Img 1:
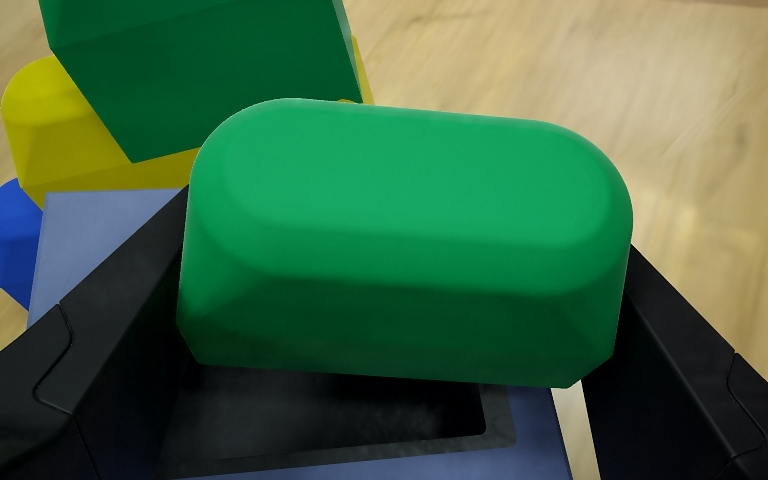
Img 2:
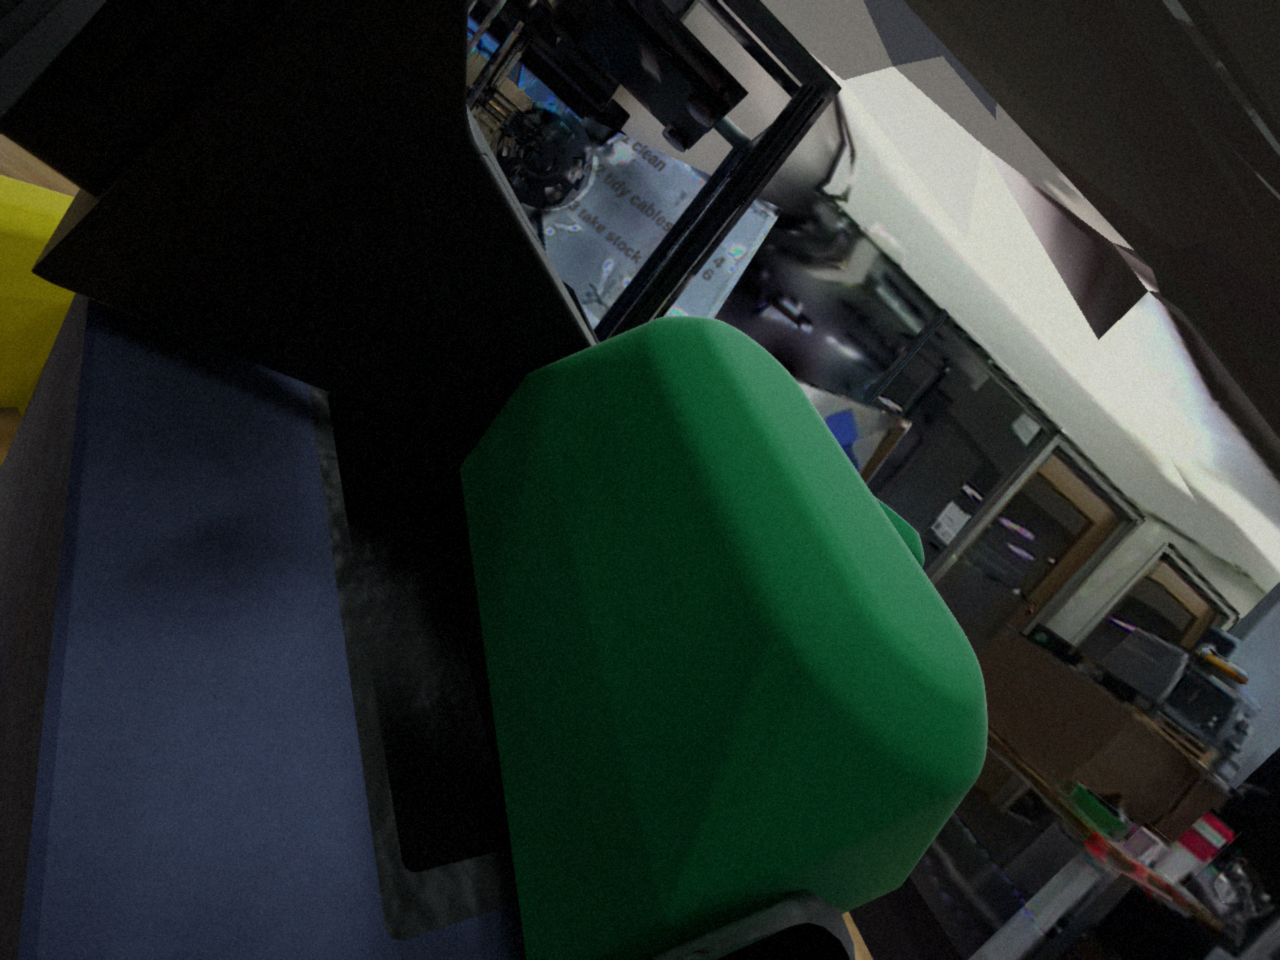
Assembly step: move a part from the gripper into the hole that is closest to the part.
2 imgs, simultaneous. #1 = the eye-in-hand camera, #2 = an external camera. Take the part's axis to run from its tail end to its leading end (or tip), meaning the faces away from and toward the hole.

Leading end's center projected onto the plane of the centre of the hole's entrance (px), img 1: (384, 311)
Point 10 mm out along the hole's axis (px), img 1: (297, 338)
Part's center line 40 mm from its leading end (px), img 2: (824, 469)
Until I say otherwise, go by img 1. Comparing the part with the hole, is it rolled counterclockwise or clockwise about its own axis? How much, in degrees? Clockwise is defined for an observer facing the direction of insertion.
Clockwise, 9°
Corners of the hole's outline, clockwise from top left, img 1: (112, 288), (456, 270), (487, 434), (98, 470)
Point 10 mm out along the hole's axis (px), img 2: (513, 551)
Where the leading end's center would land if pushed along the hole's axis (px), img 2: (552, 706)
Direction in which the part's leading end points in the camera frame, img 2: [-0.60, 0.65, 0.48]
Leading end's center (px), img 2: (596, 674)
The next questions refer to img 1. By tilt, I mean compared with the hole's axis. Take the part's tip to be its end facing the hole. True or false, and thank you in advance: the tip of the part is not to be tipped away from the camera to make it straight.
True
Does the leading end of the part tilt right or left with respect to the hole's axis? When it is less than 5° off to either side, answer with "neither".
neither
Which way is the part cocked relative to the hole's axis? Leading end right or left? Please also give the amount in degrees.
Right, 1°
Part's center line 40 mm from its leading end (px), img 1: (421, 174)
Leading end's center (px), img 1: (390, 289)
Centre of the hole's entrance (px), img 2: (470, 591)
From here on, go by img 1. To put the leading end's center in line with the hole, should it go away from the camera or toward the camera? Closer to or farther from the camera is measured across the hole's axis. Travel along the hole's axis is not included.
Toward
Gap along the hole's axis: 9.1 mm
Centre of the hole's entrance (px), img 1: (296, 359)
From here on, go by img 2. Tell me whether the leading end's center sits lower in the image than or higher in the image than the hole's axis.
Lower
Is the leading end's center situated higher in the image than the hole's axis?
No
